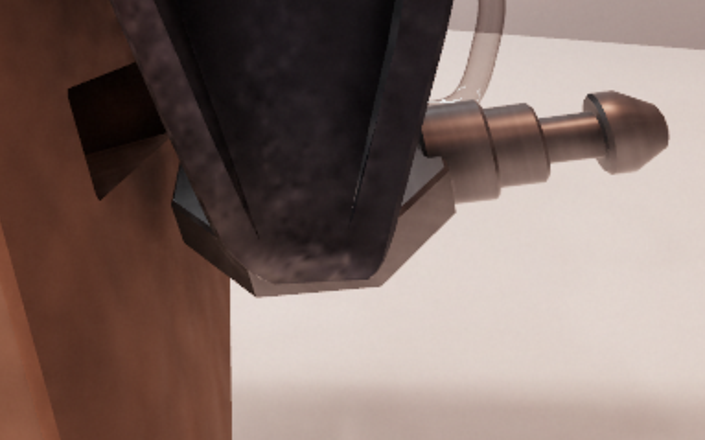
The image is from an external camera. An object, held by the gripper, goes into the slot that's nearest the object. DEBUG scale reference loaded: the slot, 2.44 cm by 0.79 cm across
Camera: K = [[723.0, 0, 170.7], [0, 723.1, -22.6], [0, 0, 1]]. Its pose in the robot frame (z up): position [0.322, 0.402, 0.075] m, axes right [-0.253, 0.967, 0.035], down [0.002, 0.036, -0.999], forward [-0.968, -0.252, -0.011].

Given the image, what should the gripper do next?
Swing the object's tail end 6.1° up in the image, pivoting on its leading end. Twist it 25.0° clockwise, as seen from its tail end. Move the object 7.0 mm up in the image and 2.4 mm toward the camera. Then slide it straight in.

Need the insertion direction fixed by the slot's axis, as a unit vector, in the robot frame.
[0.02, -0.94, -0.33]

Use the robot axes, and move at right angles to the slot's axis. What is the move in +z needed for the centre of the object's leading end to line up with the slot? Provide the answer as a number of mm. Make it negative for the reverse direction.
6.9

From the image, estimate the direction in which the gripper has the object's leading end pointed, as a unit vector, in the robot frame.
[0.01, -0.97, -0.23]

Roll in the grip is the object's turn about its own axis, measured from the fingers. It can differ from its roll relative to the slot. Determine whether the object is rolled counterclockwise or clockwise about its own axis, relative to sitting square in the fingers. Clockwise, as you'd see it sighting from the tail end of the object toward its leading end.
counterclockwise

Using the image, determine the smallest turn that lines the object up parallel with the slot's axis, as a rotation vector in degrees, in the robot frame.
[6, 0, 0]

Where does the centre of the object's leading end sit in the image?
[184, 187]

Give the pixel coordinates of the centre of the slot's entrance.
[133, 113]

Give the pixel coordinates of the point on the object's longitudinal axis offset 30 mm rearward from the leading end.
[565, 138]

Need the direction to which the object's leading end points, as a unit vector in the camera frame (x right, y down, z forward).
[-0.95, 0.19, 0.24]

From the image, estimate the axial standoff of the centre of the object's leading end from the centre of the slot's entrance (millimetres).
2.1 mm

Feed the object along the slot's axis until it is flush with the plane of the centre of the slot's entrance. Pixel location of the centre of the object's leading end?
[161, 192]
